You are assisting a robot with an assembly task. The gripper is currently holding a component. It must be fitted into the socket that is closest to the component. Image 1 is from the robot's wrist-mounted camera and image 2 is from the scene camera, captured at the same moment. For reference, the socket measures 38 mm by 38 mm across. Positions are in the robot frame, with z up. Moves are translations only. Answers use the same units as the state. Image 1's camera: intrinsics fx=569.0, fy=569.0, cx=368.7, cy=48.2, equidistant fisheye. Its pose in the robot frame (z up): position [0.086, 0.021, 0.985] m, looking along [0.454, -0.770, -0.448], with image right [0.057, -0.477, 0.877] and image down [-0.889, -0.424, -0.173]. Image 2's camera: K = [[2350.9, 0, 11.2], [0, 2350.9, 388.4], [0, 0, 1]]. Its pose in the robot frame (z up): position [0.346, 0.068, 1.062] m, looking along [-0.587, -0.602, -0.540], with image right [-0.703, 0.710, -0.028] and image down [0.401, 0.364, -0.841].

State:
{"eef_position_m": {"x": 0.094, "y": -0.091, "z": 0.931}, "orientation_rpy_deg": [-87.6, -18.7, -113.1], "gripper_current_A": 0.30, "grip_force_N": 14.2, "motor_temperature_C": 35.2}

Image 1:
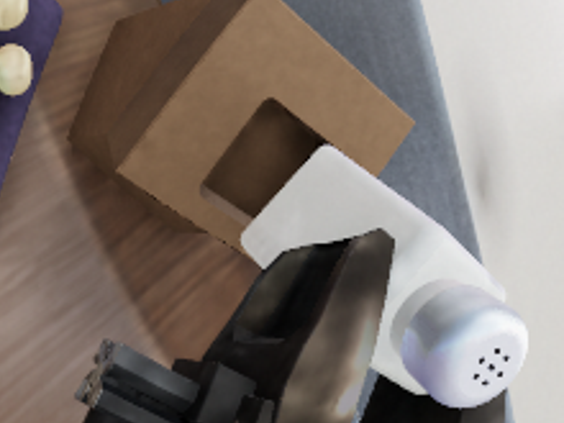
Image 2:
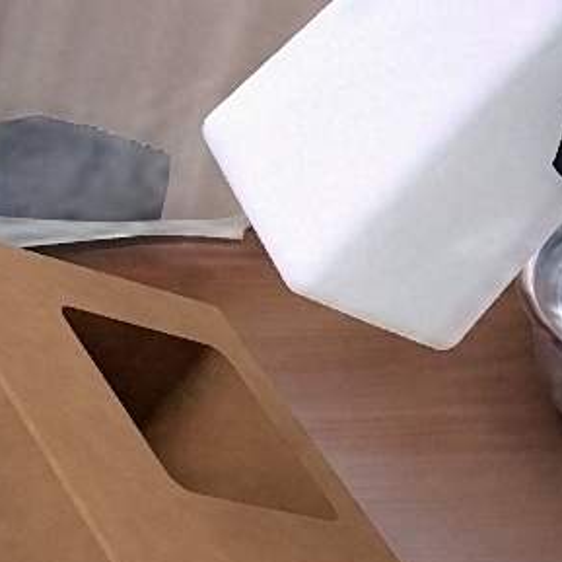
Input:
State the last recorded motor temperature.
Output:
35.2 C
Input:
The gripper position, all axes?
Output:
{"x": 0.094, "y": -0.091, "z": 0.931}
